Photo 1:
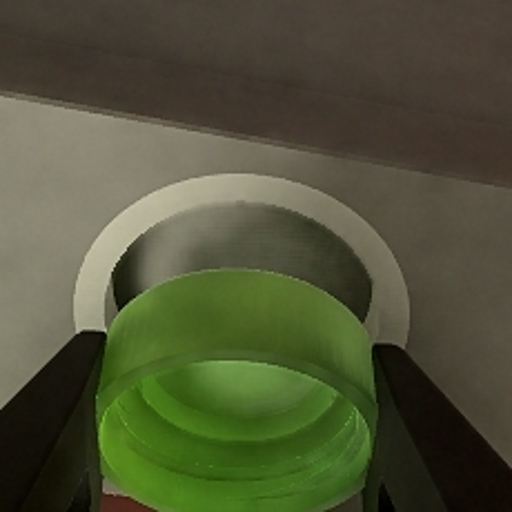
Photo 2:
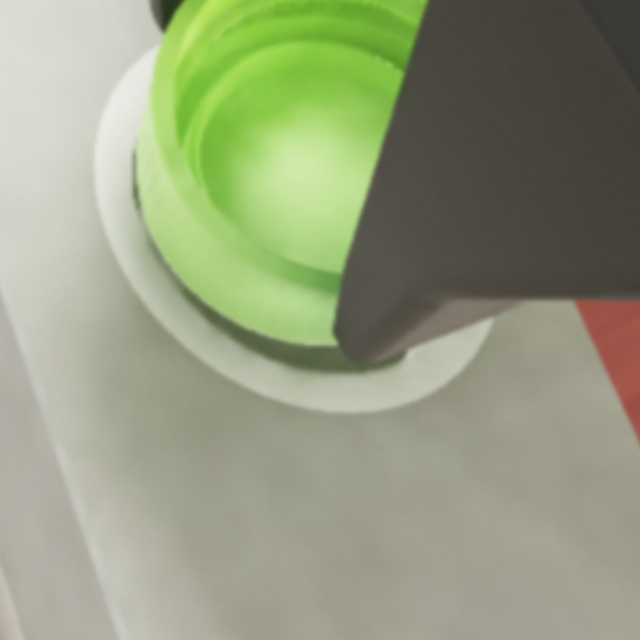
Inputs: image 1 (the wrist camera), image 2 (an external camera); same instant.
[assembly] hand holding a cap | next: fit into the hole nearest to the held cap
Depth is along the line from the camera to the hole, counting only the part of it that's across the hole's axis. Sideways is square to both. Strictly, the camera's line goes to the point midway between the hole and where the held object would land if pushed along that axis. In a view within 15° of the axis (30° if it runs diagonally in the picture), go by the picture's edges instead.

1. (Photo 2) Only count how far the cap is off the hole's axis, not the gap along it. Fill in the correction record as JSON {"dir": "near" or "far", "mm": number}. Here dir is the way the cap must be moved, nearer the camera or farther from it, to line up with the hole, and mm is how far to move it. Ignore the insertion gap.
{"dir": "far", "mm": 1.4}

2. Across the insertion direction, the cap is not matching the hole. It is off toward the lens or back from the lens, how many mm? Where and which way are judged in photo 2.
Toward the lens, 1.4 mm.

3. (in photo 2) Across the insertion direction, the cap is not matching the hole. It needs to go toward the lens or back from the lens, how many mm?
Back from the lens, 1.4 mm.

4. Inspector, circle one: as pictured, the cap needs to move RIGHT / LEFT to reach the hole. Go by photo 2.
Right

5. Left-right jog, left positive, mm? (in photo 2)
-0.9 mm

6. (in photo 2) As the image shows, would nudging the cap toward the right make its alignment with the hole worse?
No

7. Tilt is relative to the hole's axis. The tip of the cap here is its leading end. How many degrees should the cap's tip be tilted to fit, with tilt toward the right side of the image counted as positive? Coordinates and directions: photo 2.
-6°

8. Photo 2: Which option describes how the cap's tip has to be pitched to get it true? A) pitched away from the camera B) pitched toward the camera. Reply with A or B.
B
